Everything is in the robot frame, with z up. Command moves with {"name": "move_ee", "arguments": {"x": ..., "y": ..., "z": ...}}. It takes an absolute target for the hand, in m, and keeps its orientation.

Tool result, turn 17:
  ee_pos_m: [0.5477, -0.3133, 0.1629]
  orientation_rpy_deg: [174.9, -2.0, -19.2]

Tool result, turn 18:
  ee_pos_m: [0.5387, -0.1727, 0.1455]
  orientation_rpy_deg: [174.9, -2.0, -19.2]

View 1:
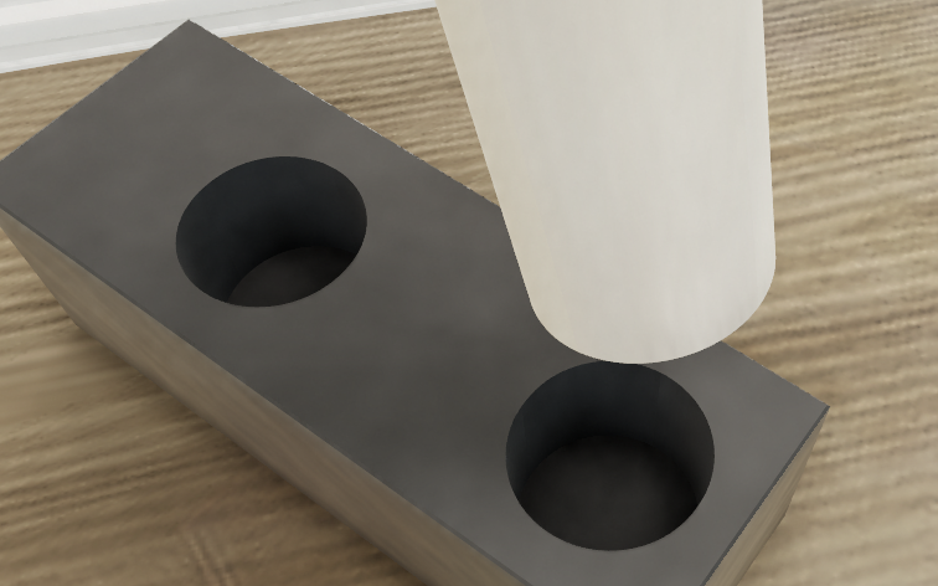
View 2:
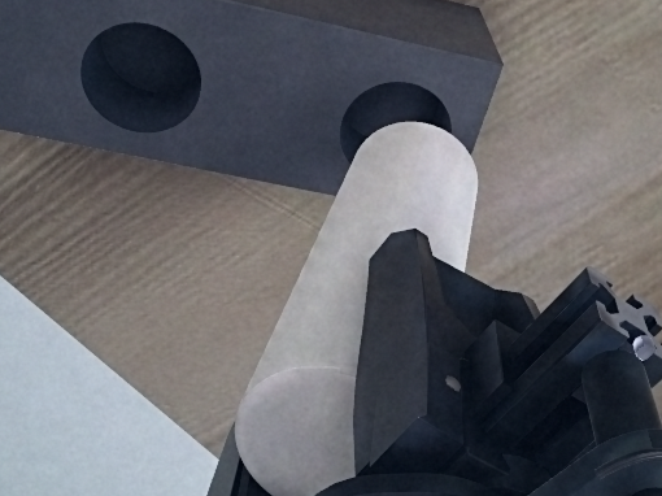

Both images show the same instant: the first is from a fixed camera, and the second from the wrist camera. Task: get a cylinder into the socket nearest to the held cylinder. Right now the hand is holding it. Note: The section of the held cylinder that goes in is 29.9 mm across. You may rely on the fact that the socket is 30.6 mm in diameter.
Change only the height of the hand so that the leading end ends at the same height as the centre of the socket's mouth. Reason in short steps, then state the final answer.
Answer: Now at [0.5387, -0.1727, 0.1455]
Move by [0.0000, 0.0000, -0.0375]
x: 0.5387 + 0.0000 = 0.5387
y: -0.1727 + 0.0000 = -0.1727
z: 0.1455 - 0.0375 = 0.1080
Answer: {"name": "move_ee", "arguments": {"x": 0.5387, "y": -0.1727, "z": 0.1080}}
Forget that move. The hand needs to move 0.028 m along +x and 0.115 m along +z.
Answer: {"name": "move_ee", "arguments": {"x": 0.5667, "y": -0.1727, "z": 0.2605}}
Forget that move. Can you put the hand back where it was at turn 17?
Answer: {"name": "move_ee", "arguments": {"x": 0.5477, "y": -0.3133, "z": 0.1629}}
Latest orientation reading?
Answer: [174.9, -2.0, -19.2]
